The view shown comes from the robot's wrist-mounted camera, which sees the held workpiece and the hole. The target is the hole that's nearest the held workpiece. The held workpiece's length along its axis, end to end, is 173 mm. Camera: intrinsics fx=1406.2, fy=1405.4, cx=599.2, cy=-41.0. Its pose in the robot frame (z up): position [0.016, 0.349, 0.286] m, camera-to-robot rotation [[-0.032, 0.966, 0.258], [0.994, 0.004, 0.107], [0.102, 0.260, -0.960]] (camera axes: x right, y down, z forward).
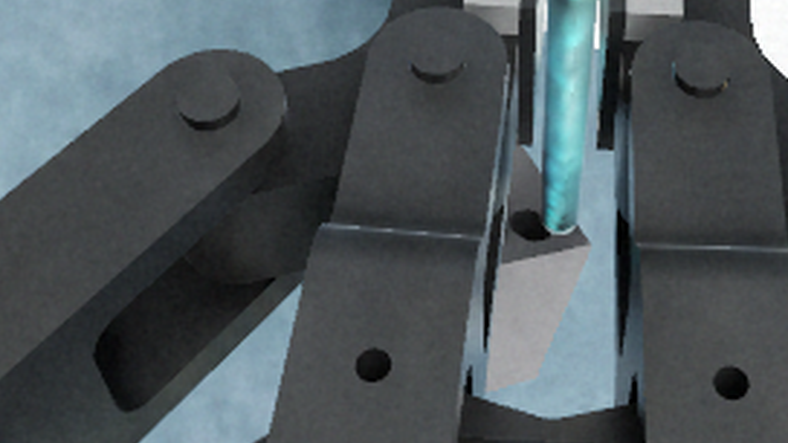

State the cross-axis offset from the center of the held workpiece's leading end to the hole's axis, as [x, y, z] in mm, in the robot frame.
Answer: [-1.0, -4.5, 0.6]

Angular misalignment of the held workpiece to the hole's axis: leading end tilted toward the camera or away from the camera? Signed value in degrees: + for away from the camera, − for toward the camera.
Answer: 27

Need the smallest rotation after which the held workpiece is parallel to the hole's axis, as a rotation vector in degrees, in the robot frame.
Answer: [-10, -23, -13]

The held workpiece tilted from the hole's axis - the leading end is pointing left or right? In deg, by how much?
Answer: Right, 7 degrees

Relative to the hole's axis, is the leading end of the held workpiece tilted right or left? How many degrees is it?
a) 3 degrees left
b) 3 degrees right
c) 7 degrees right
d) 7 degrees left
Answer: c

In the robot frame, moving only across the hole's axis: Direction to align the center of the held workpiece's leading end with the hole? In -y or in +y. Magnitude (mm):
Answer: -y, 4.5 mm

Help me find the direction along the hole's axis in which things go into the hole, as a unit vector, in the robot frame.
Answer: [0.92, -0.24, -0.31]

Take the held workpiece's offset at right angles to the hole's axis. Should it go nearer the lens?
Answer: Yes

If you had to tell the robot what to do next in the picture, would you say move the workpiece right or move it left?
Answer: I'd say move it left.

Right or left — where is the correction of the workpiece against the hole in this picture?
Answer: Left

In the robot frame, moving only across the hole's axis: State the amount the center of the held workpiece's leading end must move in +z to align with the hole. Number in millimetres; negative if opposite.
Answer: 0.6

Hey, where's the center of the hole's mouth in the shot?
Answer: [530, 225]

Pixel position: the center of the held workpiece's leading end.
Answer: [559, 219]

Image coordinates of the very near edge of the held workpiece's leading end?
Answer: [554, 235]

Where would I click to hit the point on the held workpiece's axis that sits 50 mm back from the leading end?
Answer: [566, 89]

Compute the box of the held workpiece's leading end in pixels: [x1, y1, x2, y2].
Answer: [541, 202, 577, 236]

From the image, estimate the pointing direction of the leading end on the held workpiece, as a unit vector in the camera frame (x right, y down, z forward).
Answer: [-0.05, 0.54, 0.84]

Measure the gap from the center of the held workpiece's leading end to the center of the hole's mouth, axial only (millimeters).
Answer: 2.3 mm

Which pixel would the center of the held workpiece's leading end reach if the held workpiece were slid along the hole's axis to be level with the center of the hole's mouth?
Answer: [555, 228]
